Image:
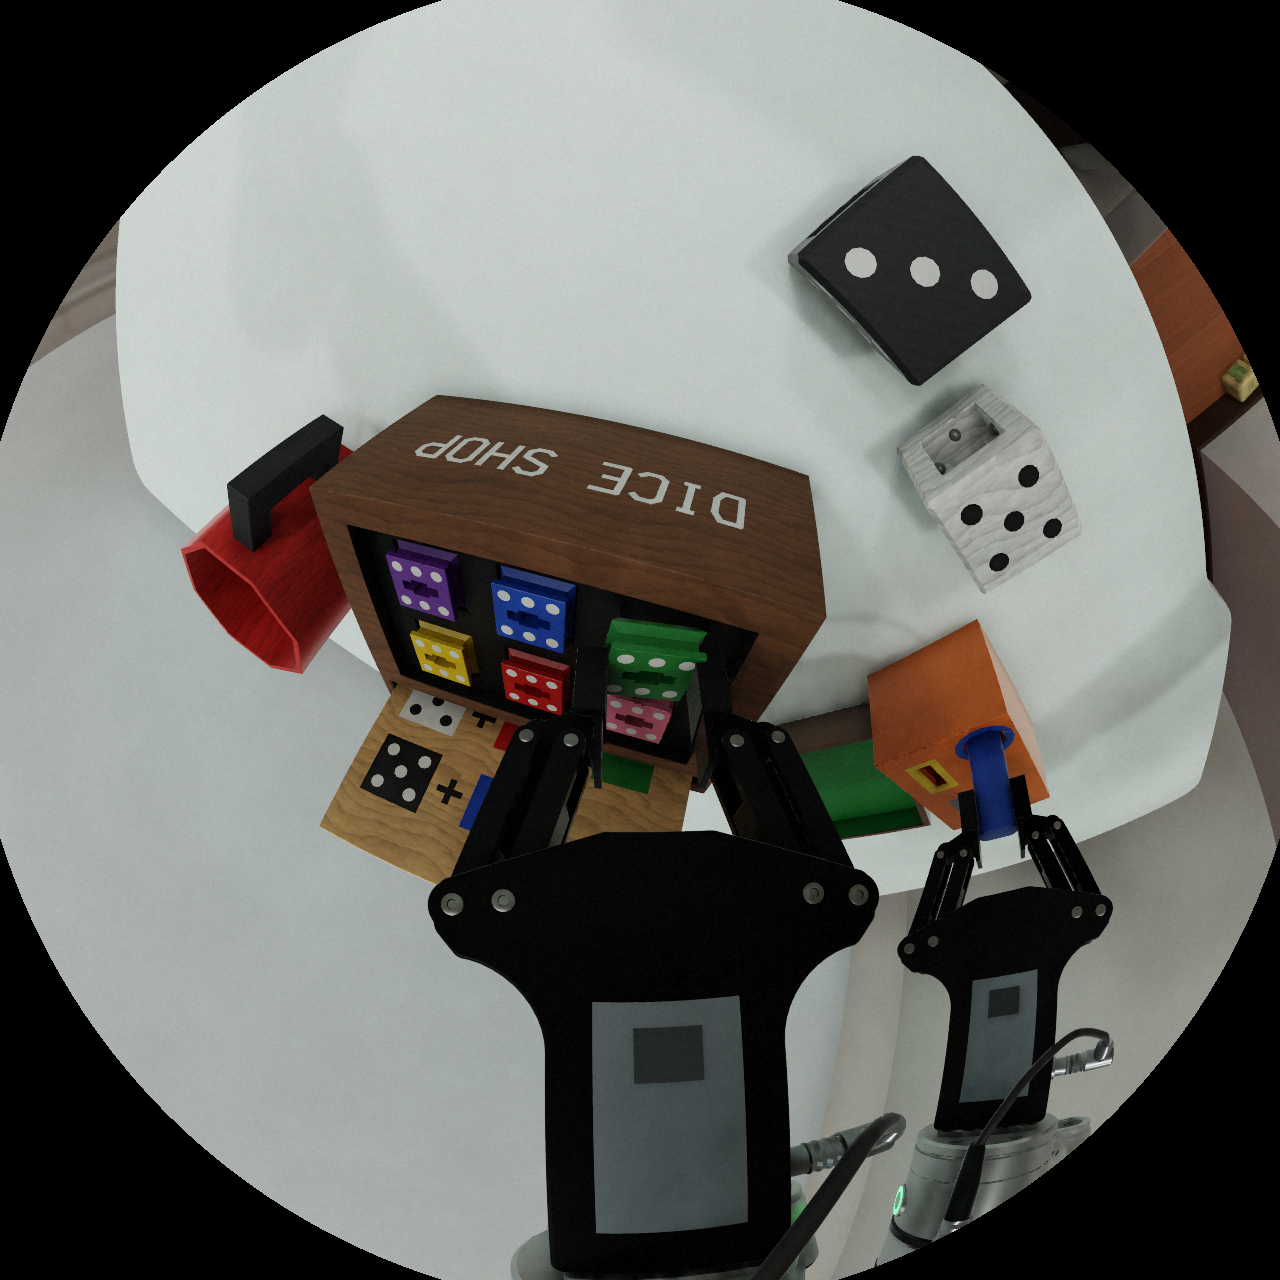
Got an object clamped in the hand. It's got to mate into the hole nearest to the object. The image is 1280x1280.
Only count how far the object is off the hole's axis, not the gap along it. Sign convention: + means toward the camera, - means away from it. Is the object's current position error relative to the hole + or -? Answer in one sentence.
The error is +.

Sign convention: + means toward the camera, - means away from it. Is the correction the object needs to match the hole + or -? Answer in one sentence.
The correction is -.

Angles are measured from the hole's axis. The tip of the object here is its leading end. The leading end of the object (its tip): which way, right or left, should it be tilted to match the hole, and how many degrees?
Right, 14.1°

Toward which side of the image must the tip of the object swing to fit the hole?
Right

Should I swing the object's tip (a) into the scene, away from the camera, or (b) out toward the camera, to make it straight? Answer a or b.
a

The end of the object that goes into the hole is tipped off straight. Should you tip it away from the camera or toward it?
away

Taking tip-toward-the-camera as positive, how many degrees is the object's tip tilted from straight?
6.2 degrees

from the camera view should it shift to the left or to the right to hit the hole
to the right

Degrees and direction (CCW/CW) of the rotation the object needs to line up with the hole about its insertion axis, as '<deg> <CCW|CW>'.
4.9 CCW

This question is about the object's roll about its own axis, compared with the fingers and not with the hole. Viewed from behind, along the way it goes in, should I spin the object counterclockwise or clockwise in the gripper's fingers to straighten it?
counterclockwise
